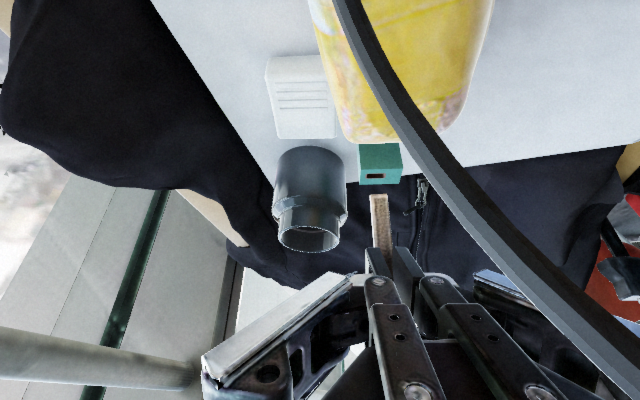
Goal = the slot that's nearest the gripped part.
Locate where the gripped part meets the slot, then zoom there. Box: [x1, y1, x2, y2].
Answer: [260, 100, 400, 240]
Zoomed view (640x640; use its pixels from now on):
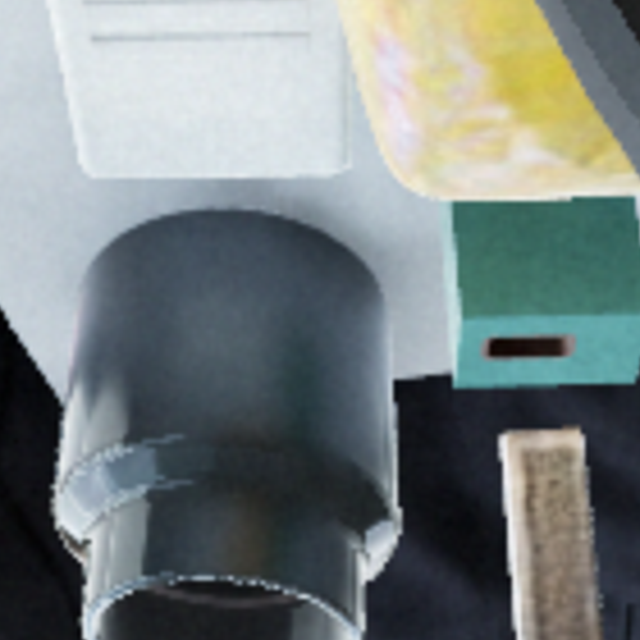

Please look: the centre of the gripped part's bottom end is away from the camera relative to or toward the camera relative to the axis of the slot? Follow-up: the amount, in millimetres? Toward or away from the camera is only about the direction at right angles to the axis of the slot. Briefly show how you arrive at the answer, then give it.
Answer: Leading end at (540, 433), slot at (528, 347)
Gap along the axis ≈ 15.9 mm
Pushed straight in, it lands at (529, 339)
Its miss has a component of 8.2 px toward the camera
Scale that way ≈ 4.35 px/mm
Offset = 8.2 / 4.35 = 1.9 mm
Answer: 1.9 mm toward

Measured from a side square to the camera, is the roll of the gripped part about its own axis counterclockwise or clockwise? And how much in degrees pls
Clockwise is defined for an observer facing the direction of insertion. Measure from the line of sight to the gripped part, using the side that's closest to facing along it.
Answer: 4° clockwise

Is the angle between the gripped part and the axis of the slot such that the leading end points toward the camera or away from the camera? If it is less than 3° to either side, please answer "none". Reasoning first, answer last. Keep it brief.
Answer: If it were straight, the gripped part would be seen about 56° from end-on
It's seen about 65° from end-on
Its rear end leans 65 - 56 = 9° away from the camera, so its leading end points toward the camera
Answer: Toward

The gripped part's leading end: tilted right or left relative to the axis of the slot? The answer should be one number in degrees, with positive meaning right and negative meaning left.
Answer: 1
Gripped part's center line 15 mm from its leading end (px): (550, 539)
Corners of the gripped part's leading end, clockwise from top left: (500, 430), (582, 424), (580, 437), (500, 442)
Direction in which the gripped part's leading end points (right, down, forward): [-0.01, -0.91, 0.41]
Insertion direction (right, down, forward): [0.00, -0.84, 0.55]
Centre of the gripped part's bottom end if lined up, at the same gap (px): (539, 441)
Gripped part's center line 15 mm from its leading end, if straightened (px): (552, 531)
